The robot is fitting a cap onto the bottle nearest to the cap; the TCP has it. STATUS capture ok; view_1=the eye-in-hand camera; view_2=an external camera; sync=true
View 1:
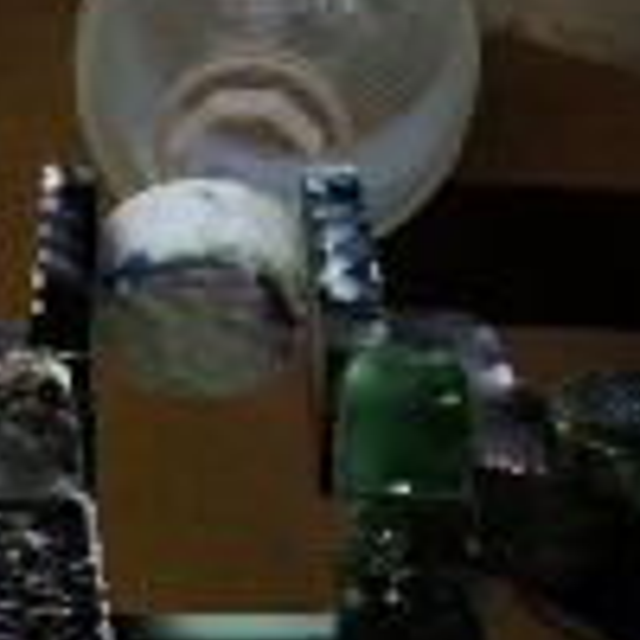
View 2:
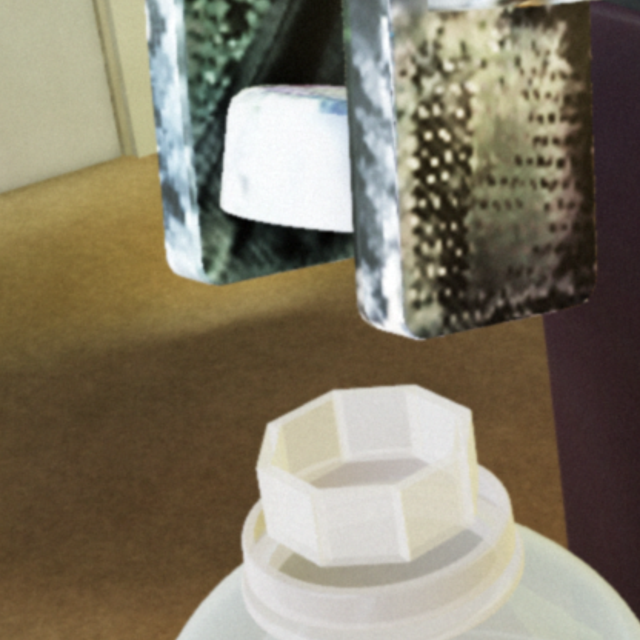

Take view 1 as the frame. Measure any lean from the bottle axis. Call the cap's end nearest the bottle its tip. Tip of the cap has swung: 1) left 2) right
1
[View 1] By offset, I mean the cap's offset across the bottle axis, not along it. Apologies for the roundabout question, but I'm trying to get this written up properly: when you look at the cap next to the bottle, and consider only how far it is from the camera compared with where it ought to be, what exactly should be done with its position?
Move it closer to the camera
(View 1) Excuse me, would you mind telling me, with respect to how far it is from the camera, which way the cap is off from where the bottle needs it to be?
Too far from the camera
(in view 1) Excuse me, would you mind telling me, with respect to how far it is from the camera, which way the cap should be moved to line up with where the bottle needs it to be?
Nearer the camera
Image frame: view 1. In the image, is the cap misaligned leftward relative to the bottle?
Yes
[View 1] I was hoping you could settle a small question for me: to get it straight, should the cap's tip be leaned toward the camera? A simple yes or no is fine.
No
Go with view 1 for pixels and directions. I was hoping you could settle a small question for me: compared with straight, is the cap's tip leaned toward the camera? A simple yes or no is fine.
Yes
